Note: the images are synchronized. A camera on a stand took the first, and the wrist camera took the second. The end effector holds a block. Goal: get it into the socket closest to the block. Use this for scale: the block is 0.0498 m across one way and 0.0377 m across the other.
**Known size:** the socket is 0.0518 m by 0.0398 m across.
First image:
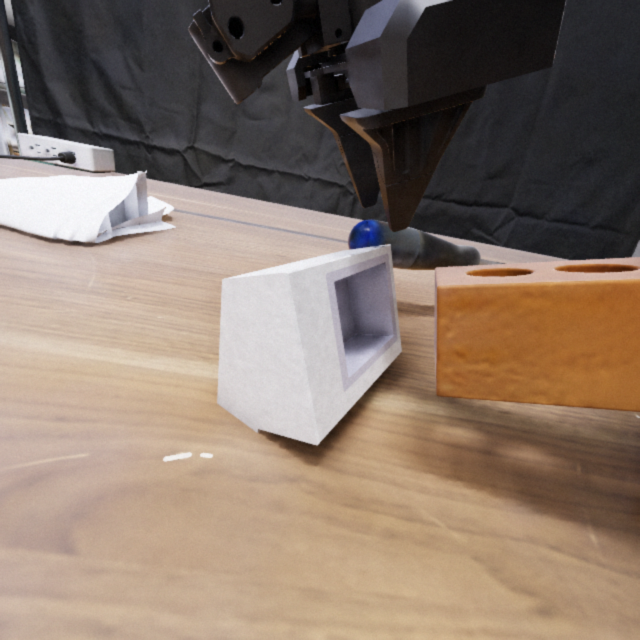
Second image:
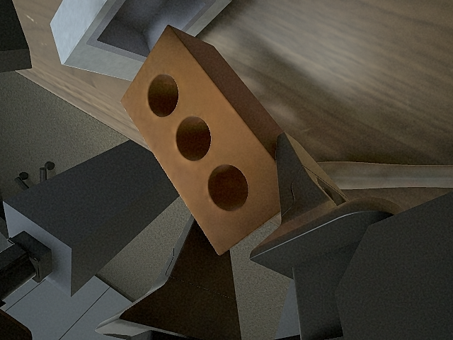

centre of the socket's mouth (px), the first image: (369, 313)
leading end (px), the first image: (435, 322)
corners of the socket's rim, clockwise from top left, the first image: (334, 281), (385, 262), (393, 336), (348, 378)
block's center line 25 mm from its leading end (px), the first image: (507, 323)
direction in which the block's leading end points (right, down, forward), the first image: [-0.94, 0.00, 0.33]
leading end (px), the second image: (167, 72)
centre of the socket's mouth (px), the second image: (151, 22)
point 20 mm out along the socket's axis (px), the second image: (162, 51)
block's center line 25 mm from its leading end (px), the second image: (191, 105)
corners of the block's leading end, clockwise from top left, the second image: (167, 23), (213, 45), (167, 107), (119, 101)
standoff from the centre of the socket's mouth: 30.0 mm
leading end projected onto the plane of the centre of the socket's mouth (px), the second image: (151, 28)
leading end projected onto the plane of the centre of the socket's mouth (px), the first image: (366, 322)

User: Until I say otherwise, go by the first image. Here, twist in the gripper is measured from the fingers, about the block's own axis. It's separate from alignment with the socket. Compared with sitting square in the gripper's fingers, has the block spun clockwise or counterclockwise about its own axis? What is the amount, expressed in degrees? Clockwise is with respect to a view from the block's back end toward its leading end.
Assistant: 5.3° clockwise

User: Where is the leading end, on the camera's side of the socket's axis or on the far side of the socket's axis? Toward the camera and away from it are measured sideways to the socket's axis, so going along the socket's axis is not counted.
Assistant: camera's side

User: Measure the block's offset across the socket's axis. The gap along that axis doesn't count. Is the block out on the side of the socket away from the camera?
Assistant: No

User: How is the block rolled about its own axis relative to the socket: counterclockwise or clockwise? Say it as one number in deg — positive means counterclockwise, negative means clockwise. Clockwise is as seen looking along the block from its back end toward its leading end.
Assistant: -1.3

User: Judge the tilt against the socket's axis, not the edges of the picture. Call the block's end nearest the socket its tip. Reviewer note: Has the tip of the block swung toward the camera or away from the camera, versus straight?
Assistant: The tip has swung 14.8° toward the camera.

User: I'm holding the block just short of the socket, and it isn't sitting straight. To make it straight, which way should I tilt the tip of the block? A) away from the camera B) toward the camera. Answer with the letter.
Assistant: A
